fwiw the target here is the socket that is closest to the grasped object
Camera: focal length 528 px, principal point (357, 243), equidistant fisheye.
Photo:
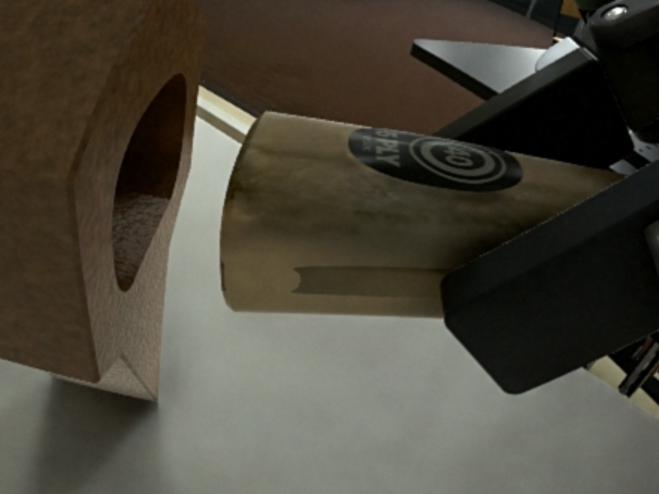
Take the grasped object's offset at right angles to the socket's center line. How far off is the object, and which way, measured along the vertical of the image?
2 mm toward the bottom
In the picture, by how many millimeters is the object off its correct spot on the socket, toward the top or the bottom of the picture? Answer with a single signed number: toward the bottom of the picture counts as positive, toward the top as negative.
+2 mm
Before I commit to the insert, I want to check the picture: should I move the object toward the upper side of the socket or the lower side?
Move it toward the upper side in the picture.
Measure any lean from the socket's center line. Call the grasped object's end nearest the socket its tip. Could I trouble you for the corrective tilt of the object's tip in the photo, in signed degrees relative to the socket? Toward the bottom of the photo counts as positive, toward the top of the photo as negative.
-4.2°
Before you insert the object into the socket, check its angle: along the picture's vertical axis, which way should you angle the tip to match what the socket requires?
Up
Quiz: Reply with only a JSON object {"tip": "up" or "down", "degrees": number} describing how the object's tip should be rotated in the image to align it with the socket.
{"tip": "up", "degrees": 4.2}
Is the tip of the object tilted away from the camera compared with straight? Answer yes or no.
yes
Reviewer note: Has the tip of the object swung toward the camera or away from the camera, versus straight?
The tip has swung 7.0° away from the camera.
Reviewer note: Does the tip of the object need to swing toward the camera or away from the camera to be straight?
The tip needs to swing 7.0° toward the camera.
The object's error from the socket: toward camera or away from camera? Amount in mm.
Away from camera, 5 mm.
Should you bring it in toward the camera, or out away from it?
In toward the camera
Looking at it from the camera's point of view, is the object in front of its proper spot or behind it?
behind
